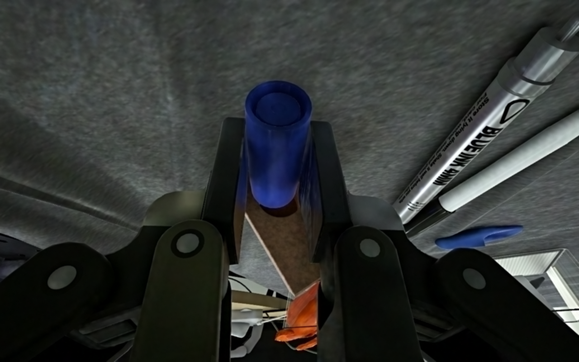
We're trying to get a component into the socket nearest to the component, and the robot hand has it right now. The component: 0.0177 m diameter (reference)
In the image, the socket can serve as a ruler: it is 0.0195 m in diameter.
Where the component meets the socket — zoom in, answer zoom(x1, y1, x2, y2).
zoom(170, 70, 370, 270)
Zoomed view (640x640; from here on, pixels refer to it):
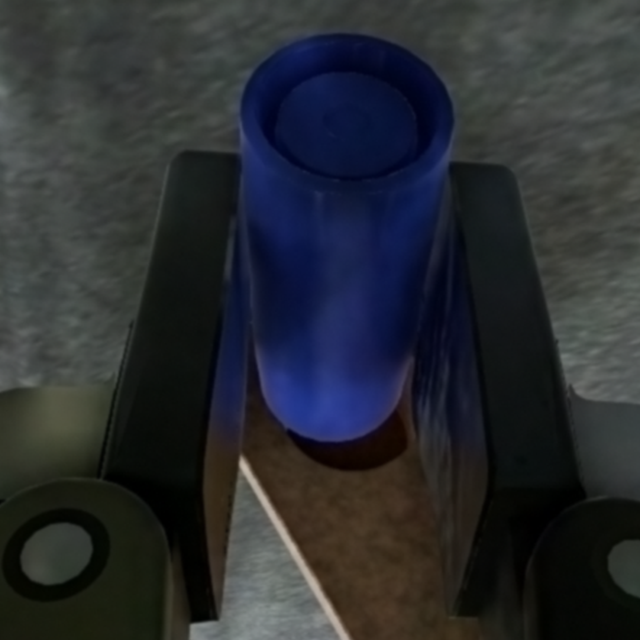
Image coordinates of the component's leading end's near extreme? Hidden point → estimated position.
(325, 444)
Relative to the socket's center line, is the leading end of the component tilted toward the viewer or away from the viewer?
Toward
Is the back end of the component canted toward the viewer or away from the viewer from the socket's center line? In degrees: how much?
Away, 10.0 deg
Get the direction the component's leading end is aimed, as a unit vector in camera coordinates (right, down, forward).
[-0.08, 0.47, 0.88]
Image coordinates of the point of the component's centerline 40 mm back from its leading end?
(345, 160)
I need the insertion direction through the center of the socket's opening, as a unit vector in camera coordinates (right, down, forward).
[-0.07, 0.31, 0.95]
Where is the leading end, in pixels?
(331, 378)
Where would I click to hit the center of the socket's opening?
(353, 397)
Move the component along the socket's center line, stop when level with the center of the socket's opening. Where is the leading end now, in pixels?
(331, 396)
